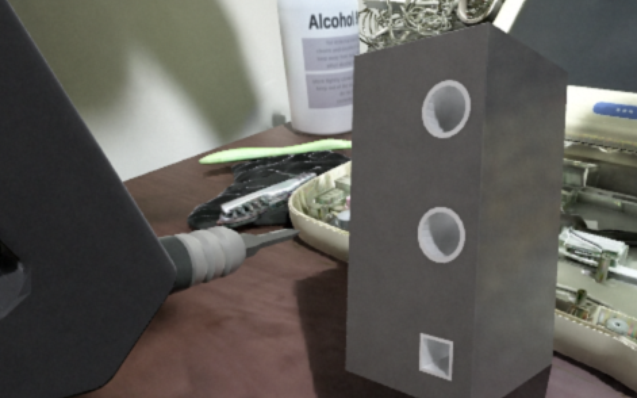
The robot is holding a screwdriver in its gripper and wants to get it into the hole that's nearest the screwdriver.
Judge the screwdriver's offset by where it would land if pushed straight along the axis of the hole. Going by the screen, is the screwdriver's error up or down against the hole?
The error is up on the screen.
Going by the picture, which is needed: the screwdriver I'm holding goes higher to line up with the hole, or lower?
lower
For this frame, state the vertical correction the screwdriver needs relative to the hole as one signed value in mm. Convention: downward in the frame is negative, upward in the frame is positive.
-3 mm
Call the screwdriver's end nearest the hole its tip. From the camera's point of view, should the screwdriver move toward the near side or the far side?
Toward the near side.
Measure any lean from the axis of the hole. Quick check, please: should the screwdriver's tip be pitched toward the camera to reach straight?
Yes
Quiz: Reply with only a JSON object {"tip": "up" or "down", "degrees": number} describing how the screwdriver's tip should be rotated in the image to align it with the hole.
{"tip": "down", "degrees": 9}
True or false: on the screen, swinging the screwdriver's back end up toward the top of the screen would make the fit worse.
False
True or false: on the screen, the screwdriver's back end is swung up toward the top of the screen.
False
